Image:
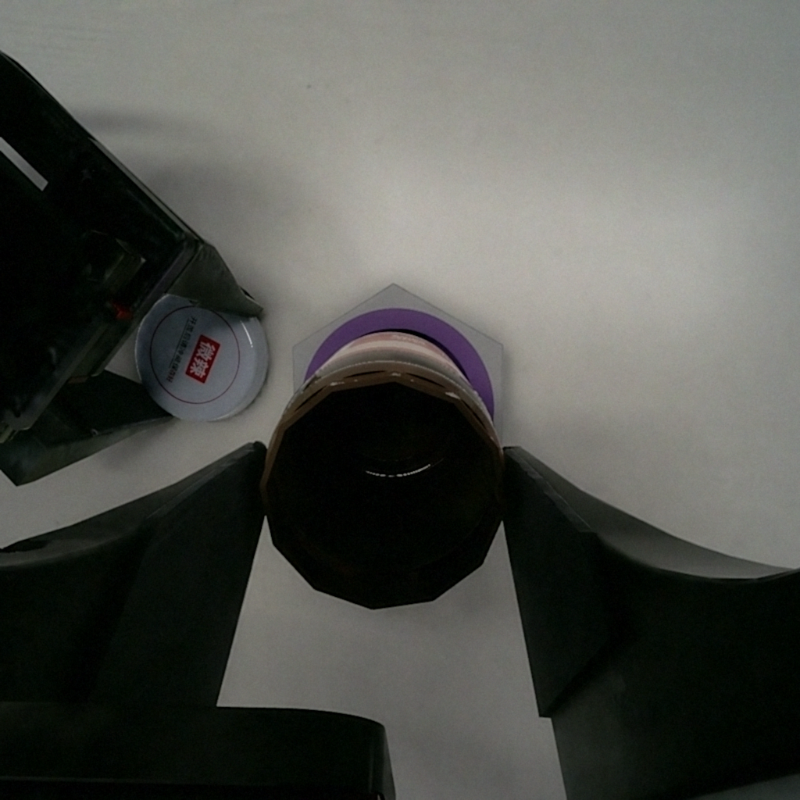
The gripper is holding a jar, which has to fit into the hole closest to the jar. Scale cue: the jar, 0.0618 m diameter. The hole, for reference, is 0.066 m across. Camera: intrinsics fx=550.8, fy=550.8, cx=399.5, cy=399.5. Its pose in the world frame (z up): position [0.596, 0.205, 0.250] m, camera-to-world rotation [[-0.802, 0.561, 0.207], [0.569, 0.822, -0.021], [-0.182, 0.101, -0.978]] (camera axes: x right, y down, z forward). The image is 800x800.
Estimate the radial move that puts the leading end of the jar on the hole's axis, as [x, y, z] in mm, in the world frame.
[0.7, 0.0, 0.0]
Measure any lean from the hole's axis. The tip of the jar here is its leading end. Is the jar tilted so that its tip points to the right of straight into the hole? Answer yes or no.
no
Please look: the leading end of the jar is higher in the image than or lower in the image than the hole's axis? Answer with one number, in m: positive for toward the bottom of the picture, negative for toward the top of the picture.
-0.0004
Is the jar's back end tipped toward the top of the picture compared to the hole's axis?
no
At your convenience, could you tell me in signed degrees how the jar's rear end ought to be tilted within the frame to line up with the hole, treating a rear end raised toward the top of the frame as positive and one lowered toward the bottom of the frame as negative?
+5°
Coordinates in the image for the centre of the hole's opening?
(394, 407)
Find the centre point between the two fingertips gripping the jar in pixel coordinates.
(385, 433)
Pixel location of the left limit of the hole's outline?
(319, 405)
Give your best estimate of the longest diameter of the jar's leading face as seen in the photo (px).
147
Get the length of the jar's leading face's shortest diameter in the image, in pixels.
143
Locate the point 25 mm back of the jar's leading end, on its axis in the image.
(389, 424)
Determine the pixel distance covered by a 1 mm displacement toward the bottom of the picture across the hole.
2.4
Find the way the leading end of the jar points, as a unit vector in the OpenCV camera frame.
[0.00, -0.19, 0.98]
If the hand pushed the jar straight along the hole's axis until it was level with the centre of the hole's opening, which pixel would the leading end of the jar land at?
(395, 406)
